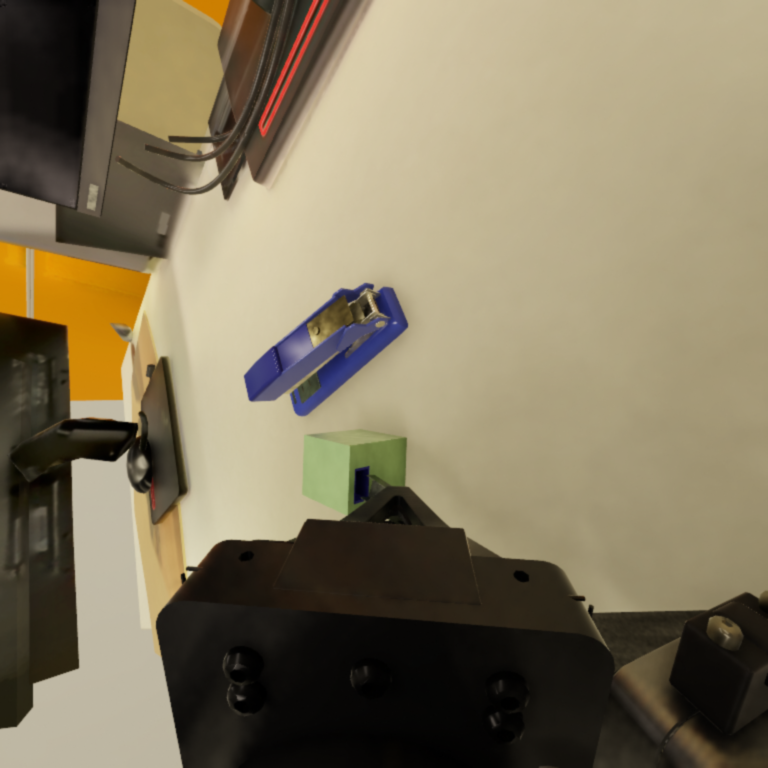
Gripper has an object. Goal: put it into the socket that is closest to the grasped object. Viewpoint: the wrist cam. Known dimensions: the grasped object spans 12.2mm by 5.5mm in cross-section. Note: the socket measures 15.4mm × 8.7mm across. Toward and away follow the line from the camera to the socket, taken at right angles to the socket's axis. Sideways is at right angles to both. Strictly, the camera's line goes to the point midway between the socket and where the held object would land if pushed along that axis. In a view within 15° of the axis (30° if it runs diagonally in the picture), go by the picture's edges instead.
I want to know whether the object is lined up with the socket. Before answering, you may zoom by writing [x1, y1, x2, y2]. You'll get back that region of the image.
[320, 440, 420, 540]
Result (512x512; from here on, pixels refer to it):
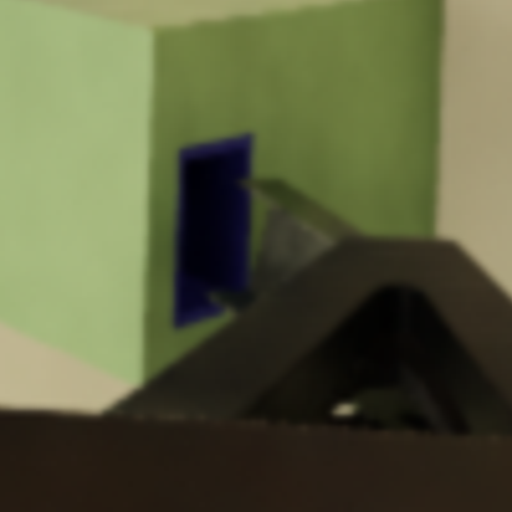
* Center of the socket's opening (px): (214, 229)
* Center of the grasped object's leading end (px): (244, 236)
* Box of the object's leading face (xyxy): [207, 178, 280, 296]
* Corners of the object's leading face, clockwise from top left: (238, 178), (280, 178), (249, 293), (207, 296)
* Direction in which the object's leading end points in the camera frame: [-0.64, -0.19, 0.75]
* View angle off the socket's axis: 45°
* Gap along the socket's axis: 4.0 mm
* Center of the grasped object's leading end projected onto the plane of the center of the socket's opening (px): (217, 227)
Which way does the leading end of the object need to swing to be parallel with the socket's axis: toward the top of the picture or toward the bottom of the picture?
Down
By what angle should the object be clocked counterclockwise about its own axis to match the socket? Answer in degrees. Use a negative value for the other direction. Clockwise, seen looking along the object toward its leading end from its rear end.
8
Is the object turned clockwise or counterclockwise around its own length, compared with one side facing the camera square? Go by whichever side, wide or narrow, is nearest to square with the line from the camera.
Counterclockwise
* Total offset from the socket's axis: 0.4 mm
